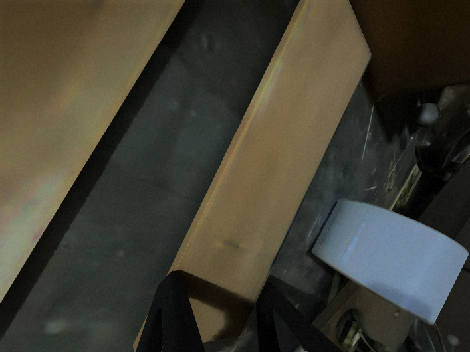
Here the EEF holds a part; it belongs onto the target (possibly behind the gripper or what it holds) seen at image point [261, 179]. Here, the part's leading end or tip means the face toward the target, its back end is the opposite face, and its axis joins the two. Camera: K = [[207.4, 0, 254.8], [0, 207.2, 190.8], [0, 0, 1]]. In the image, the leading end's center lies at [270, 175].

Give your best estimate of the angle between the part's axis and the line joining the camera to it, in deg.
42°

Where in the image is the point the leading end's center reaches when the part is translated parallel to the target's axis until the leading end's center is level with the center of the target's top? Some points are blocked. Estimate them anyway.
[263, 173]

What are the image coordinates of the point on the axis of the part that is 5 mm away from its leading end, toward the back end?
[275, 177]

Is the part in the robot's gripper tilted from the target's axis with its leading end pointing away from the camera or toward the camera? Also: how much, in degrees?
0°

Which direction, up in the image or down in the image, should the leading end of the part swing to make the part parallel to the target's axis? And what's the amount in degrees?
up, 1°

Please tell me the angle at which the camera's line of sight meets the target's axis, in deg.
41°

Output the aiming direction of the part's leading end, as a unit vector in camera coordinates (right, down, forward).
[-0.58, -0.27, 0.77]
